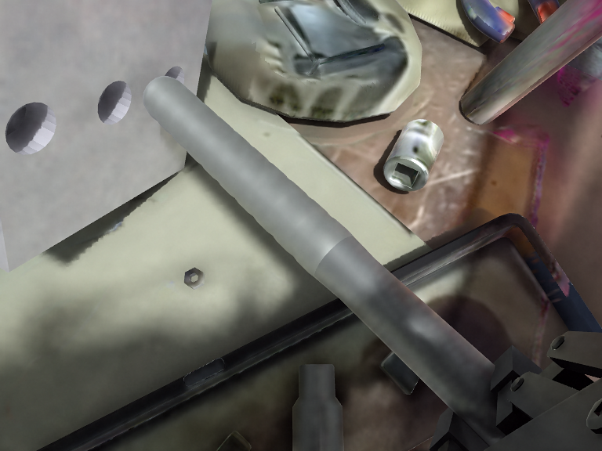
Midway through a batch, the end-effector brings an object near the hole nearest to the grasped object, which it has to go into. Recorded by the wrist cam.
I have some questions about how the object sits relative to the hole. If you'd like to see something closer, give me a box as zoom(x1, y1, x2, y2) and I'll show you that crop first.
zoom(30, 0, 350, 320)
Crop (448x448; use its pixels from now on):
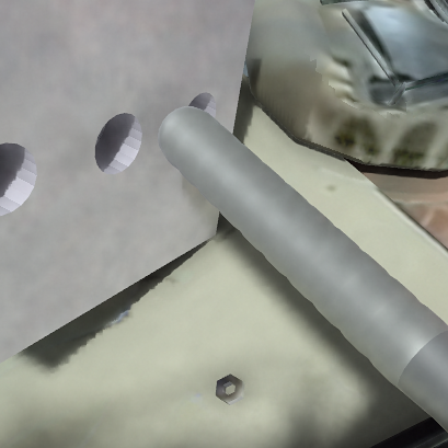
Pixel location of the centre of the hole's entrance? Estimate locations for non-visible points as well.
(119, 144)
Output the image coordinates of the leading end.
(181, 130)
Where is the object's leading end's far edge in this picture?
(200, 143)
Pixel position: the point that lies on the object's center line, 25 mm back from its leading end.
(232, 178)
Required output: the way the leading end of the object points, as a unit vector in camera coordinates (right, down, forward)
[-0.67, -0.63, 0.39]
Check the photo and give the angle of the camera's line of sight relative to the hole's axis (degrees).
54.0
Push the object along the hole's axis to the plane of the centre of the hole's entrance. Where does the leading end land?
(135, 107)
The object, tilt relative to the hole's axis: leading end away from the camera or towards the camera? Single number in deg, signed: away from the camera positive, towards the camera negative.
17.8
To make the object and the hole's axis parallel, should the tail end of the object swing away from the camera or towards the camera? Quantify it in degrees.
17.8 deg away
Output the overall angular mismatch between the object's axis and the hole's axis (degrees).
21.7
